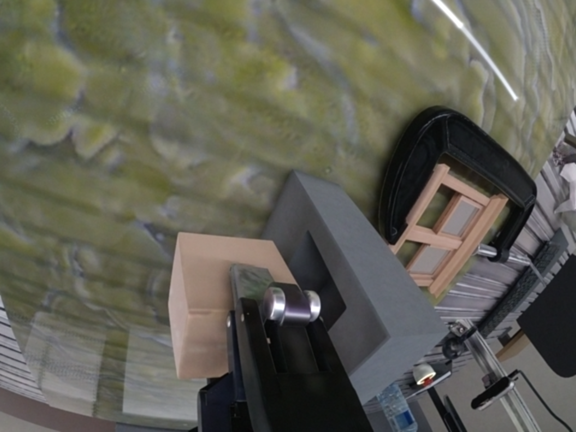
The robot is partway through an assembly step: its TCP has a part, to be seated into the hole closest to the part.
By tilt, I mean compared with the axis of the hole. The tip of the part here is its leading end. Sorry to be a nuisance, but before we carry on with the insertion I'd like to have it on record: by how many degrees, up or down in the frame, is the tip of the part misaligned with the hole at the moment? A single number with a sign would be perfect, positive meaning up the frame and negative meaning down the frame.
+7°

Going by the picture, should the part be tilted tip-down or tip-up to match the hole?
tip-down

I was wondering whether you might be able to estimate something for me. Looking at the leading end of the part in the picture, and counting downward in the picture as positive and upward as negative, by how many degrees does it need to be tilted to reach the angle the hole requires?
+7°

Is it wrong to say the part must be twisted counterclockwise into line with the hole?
Yes

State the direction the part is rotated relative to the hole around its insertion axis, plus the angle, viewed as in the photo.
counterclockwise, 4°

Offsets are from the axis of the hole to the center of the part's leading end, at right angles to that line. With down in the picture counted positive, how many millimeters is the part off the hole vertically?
4.1 mm

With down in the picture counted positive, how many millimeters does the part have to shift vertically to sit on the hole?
-4.1 mm

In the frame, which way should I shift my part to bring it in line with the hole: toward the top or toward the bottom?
top

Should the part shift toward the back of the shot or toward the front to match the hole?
Toward the front

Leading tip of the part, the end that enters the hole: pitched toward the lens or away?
Away

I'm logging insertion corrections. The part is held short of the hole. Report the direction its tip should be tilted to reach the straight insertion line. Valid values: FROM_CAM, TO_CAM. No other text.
TO_CAM

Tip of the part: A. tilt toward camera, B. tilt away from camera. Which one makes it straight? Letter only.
A
